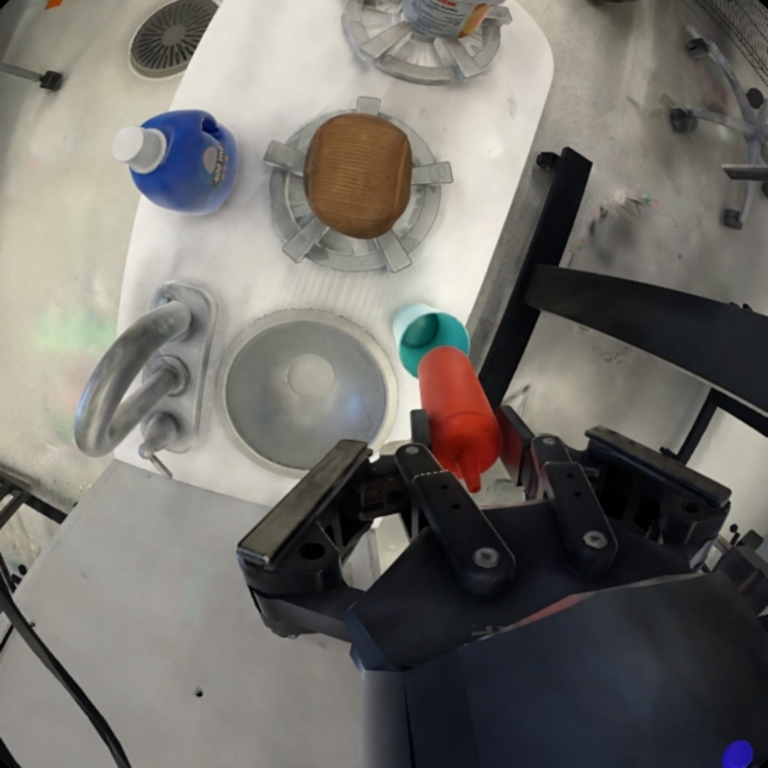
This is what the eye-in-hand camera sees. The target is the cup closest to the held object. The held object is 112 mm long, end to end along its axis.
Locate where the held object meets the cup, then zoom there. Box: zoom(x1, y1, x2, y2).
zoom(350, 200, 630, 480)
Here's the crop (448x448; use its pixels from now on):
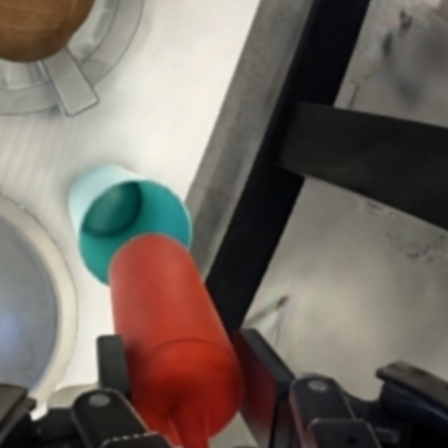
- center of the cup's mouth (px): (136, 237)
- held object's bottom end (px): (151, 272)
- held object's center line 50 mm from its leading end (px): (167, 334)
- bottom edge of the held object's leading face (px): (148, 310)
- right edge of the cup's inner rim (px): (190, 235)
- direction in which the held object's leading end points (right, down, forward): [0.04, -0.43, 0.90]
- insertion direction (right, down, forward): [-0.11, -0.37, 0.92]
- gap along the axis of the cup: 14.1 mm
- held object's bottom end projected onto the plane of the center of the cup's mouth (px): (142, 261)
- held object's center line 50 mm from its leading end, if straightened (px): (190, 324)
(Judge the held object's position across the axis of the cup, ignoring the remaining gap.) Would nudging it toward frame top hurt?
No
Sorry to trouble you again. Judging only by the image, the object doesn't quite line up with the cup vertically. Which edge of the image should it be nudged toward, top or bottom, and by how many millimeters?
Top, 10.7 mm
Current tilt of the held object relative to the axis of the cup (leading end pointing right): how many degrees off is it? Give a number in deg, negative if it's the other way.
8
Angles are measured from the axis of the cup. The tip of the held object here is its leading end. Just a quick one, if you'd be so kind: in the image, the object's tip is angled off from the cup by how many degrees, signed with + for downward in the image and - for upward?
-4°
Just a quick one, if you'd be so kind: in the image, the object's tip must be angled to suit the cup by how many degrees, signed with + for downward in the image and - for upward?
+4°
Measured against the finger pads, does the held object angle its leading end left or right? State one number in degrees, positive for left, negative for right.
-1
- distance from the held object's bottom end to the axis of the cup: 11.2 mm
